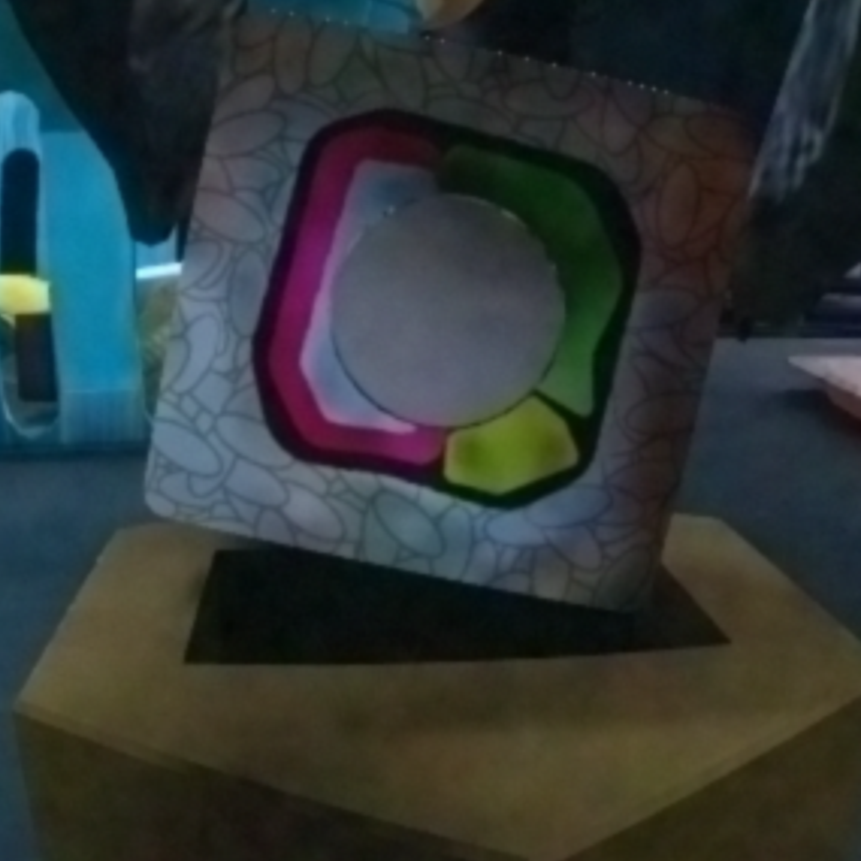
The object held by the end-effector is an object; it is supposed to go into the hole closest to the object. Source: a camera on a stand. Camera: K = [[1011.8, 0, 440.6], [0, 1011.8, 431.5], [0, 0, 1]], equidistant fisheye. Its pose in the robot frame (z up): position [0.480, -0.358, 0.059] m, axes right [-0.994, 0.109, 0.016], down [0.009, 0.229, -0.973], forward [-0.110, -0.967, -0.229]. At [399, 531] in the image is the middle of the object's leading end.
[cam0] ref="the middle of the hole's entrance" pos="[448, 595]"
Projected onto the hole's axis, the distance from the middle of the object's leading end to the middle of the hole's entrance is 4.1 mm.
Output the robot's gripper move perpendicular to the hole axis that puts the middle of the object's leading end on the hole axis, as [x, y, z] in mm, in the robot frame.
[-3.6, 3.8, 0.0]
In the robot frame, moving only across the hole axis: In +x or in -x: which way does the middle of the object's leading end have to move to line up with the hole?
-x
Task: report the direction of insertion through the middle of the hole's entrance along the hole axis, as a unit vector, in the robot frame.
[0.00, 0.00, -1.00]
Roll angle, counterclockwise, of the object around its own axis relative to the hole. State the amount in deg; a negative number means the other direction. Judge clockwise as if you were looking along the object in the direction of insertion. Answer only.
-7
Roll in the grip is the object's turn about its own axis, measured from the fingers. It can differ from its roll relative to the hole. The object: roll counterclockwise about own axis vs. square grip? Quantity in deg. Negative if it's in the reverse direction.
+8
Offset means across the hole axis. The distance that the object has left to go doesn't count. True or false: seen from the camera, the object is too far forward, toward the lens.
False
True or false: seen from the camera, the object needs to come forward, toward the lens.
True
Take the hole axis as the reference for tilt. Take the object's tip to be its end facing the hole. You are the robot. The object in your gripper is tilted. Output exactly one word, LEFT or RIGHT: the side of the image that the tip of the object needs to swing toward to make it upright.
RIGHT
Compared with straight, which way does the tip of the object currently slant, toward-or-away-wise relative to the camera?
Toward the camera
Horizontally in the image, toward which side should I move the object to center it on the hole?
The right.
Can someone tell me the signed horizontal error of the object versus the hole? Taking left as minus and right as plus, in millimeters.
-3.9 mm
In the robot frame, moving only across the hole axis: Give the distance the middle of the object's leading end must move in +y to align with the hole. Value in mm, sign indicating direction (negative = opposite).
+3.8
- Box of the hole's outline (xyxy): [181, 539, 735, 666]
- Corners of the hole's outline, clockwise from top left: [215, 548], [641, 539], [735, 646], [181, 666]
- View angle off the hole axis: 67 degrees
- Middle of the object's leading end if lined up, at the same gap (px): [449, 546]
